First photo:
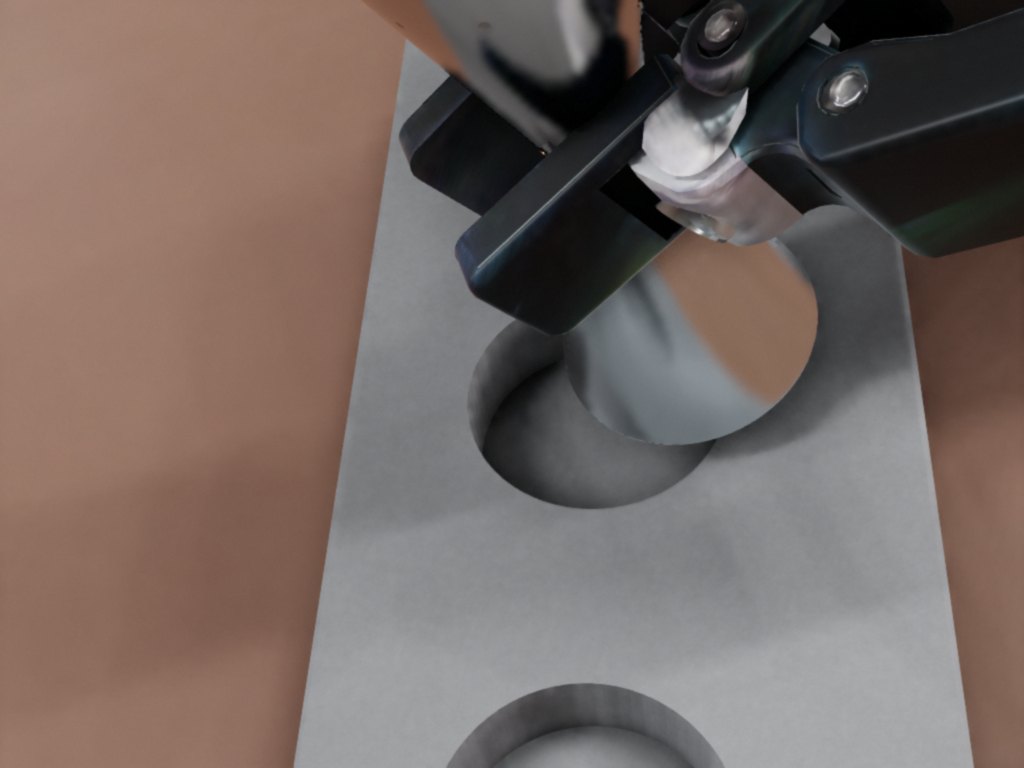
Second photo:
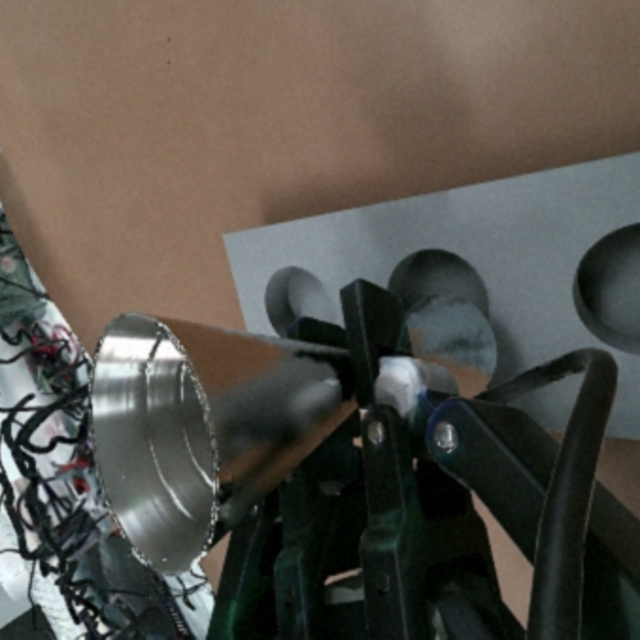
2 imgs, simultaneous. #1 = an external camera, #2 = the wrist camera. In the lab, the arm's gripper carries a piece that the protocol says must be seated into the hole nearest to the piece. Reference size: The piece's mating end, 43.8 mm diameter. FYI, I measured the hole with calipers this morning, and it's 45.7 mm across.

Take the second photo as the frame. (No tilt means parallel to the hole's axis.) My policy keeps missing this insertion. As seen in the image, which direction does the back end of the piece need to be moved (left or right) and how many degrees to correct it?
Right, 8.1 degrees

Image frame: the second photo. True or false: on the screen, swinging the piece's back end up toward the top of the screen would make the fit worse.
True

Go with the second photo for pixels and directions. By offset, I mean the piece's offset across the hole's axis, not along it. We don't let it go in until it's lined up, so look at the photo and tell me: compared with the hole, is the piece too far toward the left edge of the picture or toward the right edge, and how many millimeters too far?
Toward the right edge, 9 mm

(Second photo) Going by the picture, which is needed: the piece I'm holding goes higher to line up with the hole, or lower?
higher
